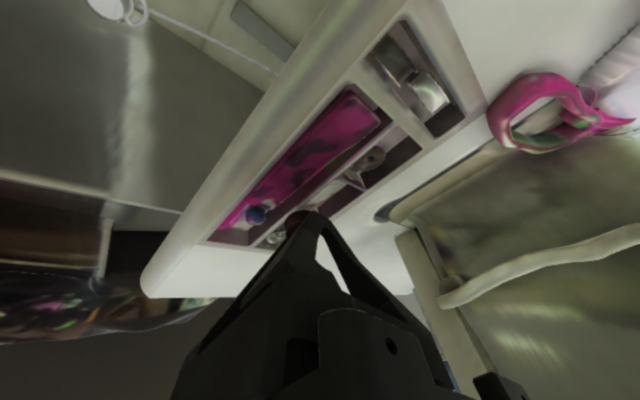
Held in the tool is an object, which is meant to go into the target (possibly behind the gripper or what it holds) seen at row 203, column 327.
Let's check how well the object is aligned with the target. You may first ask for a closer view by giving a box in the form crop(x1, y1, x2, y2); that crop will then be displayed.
crop(170, 90, 400, 320)
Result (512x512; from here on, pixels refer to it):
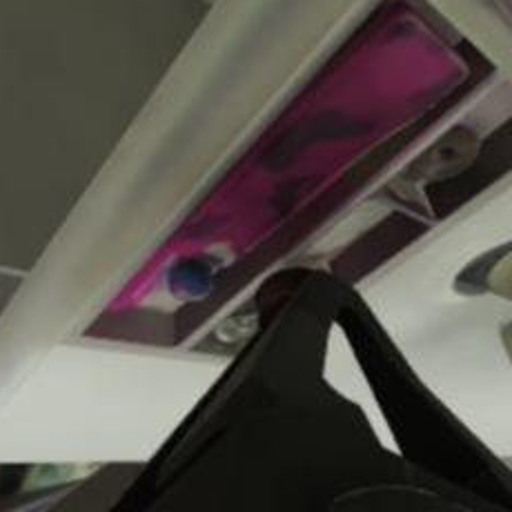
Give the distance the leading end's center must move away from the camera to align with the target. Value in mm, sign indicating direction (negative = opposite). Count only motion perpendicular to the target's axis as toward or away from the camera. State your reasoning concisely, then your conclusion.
Leading end at (292, 294), target at (351, 253)
Gap along the axis ≈ 15.5 mm
Pushed straight in, it lands at (283, 249)
Its miss has a component of 20.3 px closer to the camera
Scale that way ≈ 1.85 px/mm
Offset = 20.3 / 1.85 = 11.0 mm
Answer: 11.0
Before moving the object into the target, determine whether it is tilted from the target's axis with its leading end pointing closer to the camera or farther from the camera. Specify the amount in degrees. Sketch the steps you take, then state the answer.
Leading end at (292, 294)
10 mm back along its center line: (298, 321)
If it were straight, that would be at (298, 326)
The difference has a component of 3.7 px closer to the camera
At about 1.73 px/mm, that's 3.7 / 1.73 = 2.1 mm
Its back end leans asin(2.1 / 10) = 12° that way, so its leading end points farther from the camera
Answer: Farther, 12°
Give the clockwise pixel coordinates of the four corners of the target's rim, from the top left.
(271, 279), (369, 196), (433, 227), (337, 297)
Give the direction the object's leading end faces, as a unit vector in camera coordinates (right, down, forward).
[-0.21, -0.66, 0.72]
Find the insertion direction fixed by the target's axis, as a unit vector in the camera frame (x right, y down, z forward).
[-0.21, -0.80, 0.56]
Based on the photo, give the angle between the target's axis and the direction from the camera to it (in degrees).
57°
